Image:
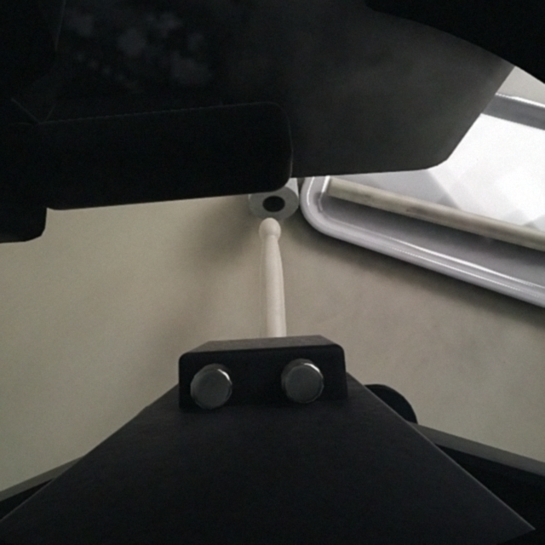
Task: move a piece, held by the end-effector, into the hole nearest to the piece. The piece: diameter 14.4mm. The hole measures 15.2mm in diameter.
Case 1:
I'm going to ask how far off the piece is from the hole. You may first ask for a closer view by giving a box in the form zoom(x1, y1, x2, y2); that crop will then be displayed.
zoom(190, 190, 310, 310)
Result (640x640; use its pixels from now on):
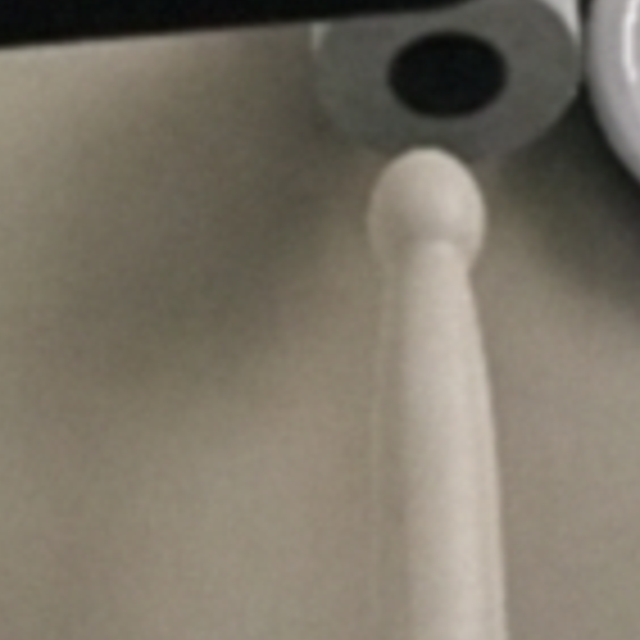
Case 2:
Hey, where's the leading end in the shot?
[424, 160]
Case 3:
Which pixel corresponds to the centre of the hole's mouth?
[447, 76]
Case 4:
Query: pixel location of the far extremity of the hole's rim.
[449, 116]
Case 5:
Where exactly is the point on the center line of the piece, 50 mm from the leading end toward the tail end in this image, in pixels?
[435, 503]
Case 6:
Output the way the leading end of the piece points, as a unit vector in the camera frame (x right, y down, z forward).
[-0.03, -0.86, 0.50]
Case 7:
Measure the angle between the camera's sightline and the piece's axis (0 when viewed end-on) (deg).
48.8°
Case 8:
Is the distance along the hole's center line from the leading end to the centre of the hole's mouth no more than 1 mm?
no
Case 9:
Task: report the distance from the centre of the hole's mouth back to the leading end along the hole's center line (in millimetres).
14.5 mm
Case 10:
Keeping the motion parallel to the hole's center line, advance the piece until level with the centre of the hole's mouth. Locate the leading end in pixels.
[421, 78]
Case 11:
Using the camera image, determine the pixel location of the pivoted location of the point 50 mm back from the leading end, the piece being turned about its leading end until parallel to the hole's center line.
[438, 502]
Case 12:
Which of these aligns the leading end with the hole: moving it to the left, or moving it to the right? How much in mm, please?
right, 3.6 mm
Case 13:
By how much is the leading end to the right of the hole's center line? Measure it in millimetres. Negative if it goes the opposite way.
-3.6
